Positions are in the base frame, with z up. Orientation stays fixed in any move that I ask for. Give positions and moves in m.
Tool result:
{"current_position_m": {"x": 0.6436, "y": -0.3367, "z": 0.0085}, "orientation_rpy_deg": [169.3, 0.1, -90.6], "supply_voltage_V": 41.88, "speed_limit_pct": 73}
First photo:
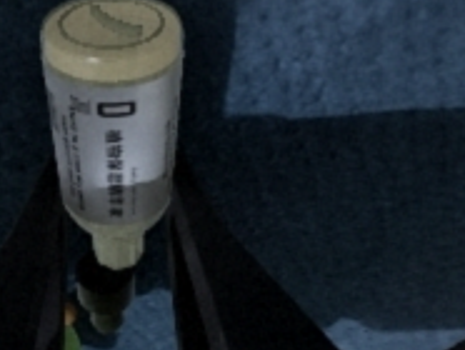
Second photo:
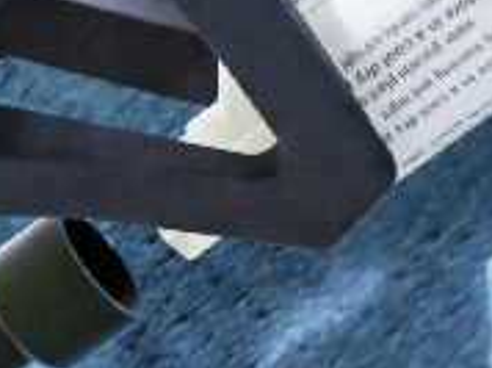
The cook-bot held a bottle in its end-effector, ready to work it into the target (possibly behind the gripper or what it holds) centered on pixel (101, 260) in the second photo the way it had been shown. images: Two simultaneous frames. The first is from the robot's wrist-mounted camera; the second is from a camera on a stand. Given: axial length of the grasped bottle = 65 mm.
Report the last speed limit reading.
73%
